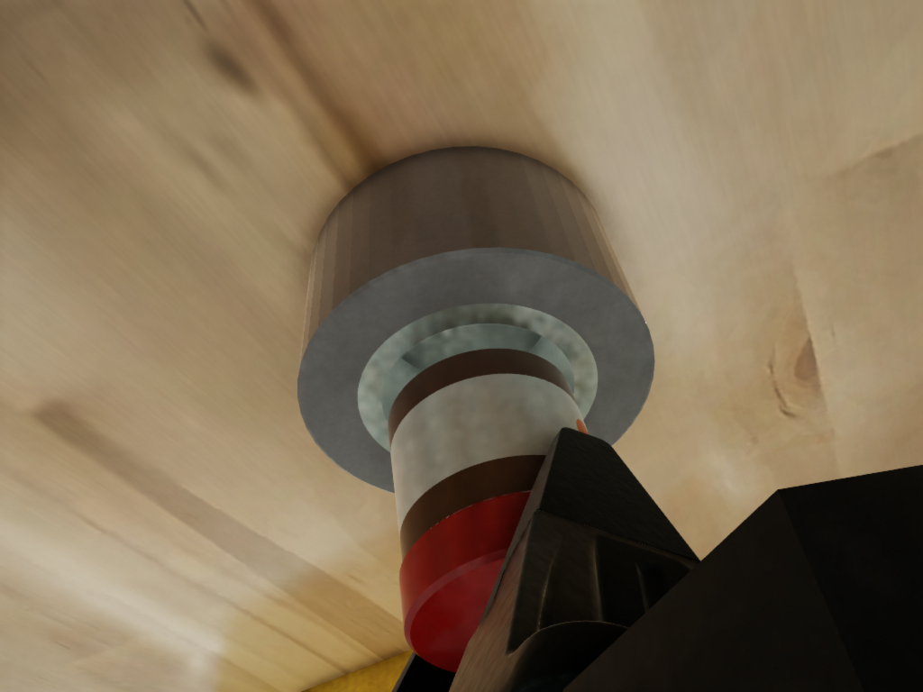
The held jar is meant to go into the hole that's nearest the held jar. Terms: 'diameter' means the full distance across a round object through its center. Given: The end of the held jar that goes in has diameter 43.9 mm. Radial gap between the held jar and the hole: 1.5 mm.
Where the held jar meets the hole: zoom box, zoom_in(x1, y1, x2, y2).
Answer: zoom_in(320, 210, 700, 590)
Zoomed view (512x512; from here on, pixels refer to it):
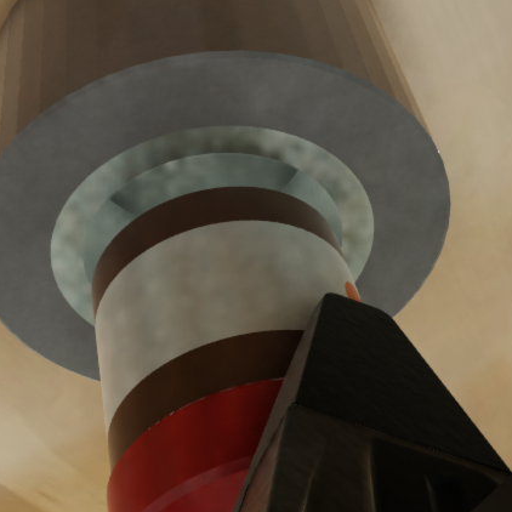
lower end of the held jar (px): (215, 273)
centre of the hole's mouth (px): (213, 252)
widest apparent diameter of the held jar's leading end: 244 px
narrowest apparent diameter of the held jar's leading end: 166 px
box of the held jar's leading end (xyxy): [93, 180, 334, 352]
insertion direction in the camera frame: [-0.09, -0.67, 0.74]
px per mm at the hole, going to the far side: 3.8
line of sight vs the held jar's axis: 47.6 deg
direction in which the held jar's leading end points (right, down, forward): [-0.16, -0.65, 0.74]
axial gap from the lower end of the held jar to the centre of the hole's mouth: 5.5 mm
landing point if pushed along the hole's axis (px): (212, 251)
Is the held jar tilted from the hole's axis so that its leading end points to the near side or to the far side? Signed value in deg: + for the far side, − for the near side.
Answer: 0.4
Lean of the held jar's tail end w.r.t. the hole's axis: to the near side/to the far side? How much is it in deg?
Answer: near side, 0.4 deg
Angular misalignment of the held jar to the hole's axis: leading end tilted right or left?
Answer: left
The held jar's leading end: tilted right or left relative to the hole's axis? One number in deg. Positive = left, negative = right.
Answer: 3.8
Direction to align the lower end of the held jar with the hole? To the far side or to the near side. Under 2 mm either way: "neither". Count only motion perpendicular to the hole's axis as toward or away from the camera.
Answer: neither
